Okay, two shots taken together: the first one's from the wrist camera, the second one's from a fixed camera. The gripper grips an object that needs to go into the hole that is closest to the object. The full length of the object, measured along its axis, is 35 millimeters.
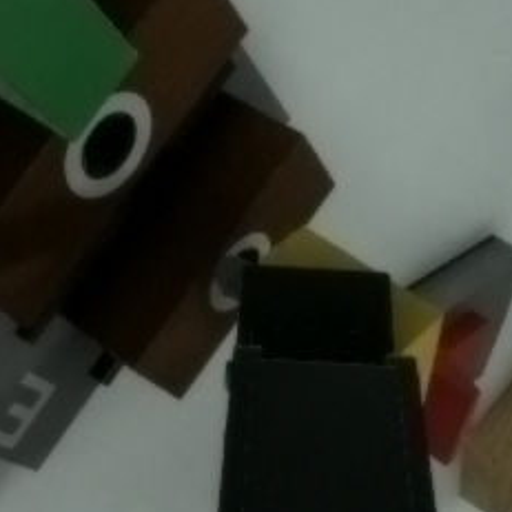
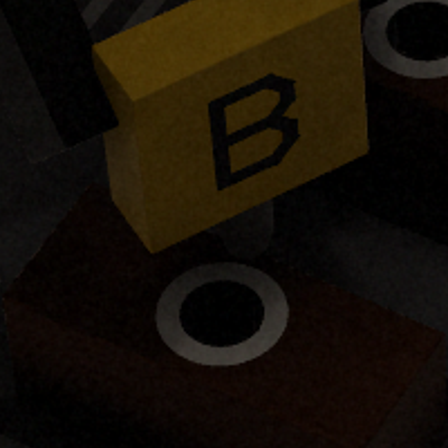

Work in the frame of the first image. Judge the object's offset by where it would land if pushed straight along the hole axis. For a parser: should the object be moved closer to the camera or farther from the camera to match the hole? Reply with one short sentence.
It should be moved farther from the camera.

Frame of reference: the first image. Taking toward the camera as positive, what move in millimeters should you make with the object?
-8 mm
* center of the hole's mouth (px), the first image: (240, 272)
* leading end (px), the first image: (223, 267)
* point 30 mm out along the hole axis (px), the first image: (394, 372)
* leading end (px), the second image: (247, 244)
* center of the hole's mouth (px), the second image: (221, 313)
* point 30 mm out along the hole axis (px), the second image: (206, 126)
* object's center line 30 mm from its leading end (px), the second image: (228, 54)
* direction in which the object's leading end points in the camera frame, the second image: [0.07, 0.62, 0.78]
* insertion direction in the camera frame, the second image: [0.05, 0.62, 0.78]
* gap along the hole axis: 2 mm
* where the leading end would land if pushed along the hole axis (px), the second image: (248, 254)
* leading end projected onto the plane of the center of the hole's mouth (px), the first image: (215, 262)

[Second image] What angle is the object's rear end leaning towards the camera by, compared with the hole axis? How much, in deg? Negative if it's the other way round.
0
